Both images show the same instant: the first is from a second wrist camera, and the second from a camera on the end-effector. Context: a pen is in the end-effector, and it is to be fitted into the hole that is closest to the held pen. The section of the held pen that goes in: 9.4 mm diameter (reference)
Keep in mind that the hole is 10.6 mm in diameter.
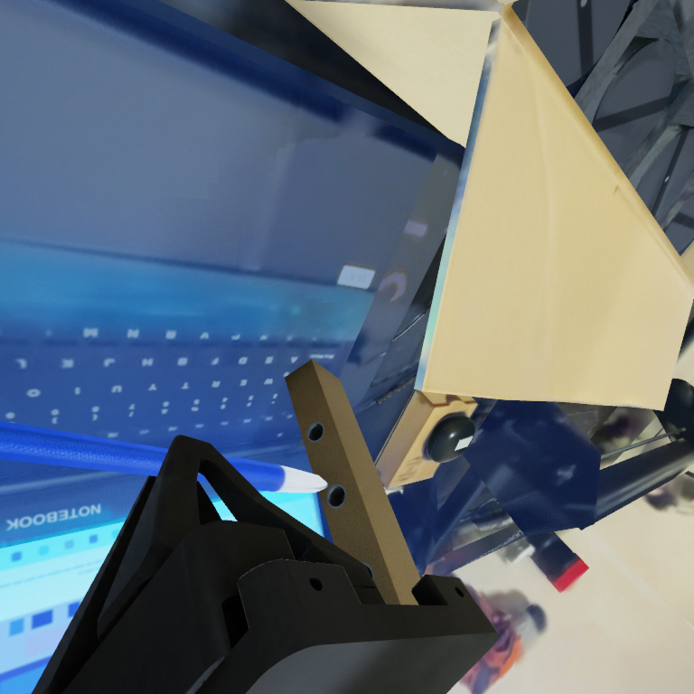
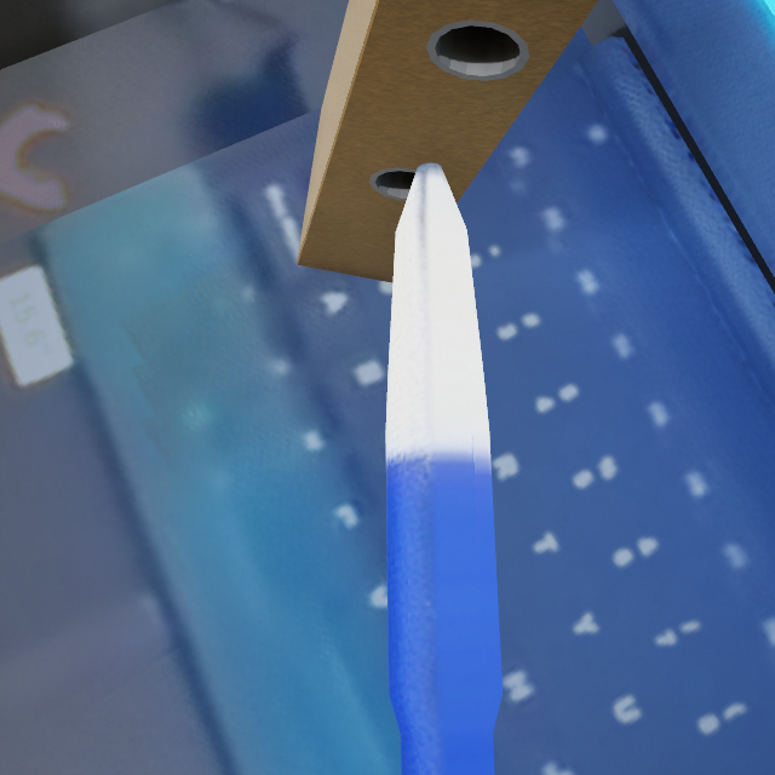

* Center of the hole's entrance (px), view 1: (336,496)
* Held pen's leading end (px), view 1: (325,485)
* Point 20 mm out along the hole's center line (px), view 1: (315,489)
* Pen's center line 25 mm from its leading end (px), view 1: (291,480)
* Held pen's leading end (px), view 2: (429,168)
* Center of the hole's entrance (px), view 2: (477,52)
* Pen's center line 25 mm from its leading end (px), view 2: (435,370)
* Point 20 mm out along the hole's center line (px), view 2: (459,202)
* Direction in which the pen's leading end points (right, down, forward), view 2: [-0.02, -0.97, 0.23]
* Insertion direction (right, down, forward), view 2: [0.13, -0.97, 0.21]
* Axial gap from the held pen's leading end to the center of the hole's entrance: 16 mm
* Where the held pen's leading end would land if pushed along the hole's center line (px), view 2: (444,50)
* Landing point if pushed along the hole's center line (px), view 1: (341,490)

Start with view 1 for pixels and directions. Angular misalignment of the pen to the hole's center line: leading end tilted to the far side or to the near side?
Near side

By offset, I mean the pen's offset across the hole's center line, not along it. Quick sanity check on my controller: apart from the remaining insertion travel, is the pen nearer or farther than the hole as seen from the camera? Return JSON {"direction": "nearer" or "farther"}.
{"direction": "nearer"}

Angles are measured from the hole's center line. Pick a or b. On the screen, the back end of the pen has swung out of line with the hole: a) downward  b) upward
a

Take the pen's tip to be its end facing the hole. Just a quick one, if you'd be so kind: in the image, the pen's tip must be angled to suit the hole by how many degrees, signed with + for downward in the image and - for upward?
+7°

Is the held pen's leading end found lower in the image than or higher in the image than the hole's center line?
Higher
